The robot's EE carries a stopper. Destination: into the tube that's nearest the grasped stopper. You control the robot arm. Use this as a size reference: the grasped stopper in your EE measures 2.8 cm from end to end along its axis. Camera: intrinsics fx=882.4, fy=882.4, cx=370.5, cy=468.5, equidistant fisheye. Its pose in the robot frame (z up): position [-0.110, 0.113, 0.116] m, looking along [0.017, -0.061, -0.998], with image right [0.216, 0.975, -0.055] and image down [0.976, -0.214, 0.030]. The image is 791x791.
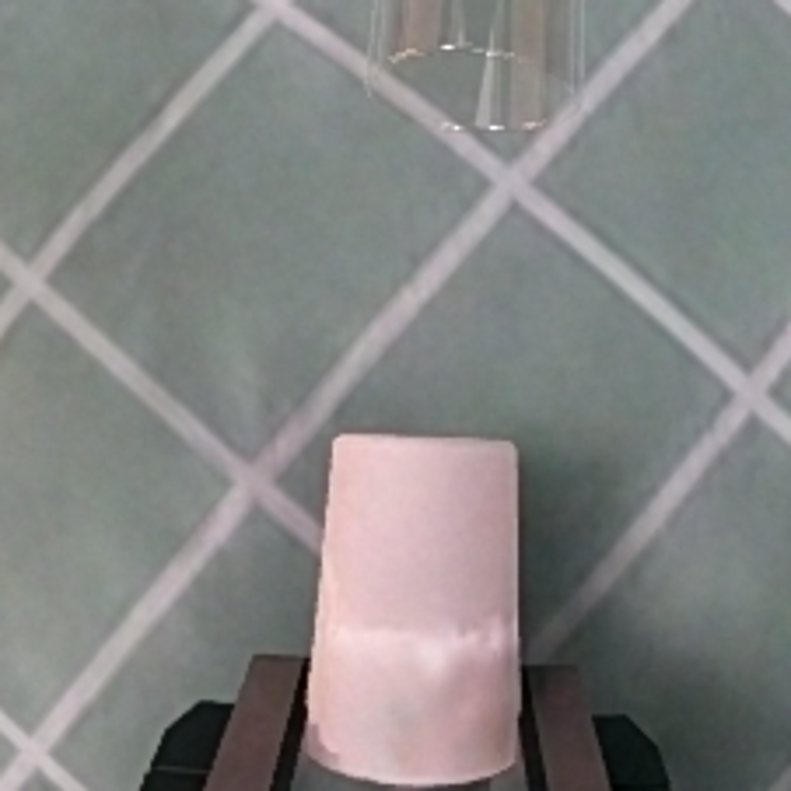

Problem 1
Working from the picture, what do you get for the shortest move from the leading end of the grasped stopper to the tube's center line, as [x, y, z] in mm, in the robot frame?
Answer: [0.6, 1.7, 0.3]

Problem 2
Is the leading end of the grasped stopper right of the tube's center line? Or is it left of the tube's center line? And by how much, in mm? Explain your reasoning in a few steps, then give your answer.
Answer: Leading end at [425, 438], tube at [473, 98]
Gap along the axis ≈ 31.3 mm
Pushed straight in, it lands at [453, 97]
Its miss has a component of 20.1 px left
Scale that way ≈ 10.97 px/mm
Offset = 20.1 / 10.97 = 1.8 mm
Final answer: left, 1.8 mm

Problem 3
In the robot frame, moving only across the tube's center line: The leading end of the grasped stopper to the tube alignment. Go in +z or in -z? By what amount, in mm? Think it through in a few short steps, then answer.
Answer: Move right ≈ 1.8 mm, along [0.30, 0.95, 0.02]
Move away from the camera ≈ -0.3 mm, along [0.01, 0.02, -1.00]
z: 1.8 × 0.02 + -0.3 × -1.0 = 0.3 mm
Final answer: +z, 0.3 mm

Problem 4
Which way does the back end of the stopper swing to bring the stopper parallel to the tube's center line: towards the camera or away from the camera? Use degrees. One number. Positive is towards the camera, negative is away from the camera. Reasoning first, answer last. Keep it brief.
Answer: If it were straight, the stopper would be seen about 90° from end-on
It's seen about 89° from end-on
Its back end leans 90 - 89 = 1° towards the camera, so its leading end points away from the camera
Final answer: -1

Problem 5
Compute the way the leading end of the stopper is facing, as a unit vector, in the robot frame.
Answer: [-0.97, 0.25, -0.01]

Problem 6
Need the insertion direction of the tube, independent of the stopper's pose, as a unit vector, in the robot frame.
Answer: [-0.95, 0.30, 0.00]

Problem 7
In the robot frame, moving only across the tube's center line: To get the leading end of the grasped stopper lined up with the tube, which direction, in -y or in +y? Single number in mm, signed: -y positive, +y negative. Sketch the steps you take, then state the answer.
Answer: Move right ≈ 1.8 mm, along [0.30, 0.95, 0.02]
Move away from the camera ≈ -0.3 mm, along [0.01, 0.02, -1.00]
y: 1.8 × 0.95 + -0.3 × 0.02 = 1.7 mm
Final answer: -1.7

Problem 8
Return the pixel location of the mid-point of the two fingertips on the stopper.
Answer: [410, 777]

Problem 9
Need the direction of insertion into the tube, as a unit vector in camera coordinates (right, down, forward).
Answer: [0.09, -1.00, -0.04]

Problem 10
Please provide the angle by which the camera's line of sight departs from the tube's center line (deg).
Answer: 67°

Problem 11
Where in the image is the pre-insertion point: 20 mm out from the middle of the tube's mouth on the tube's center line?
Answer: [457, 310]

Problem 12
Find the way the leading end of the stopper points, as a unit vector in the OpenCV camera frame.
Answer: [0.04, -1.00, -0.02]

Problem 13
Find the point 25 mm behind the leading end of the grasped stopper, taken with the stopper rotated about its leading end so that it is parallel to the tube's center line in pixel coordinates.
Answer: [398, 715]

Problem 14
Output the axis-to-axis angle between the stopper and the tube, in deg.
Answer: 3°
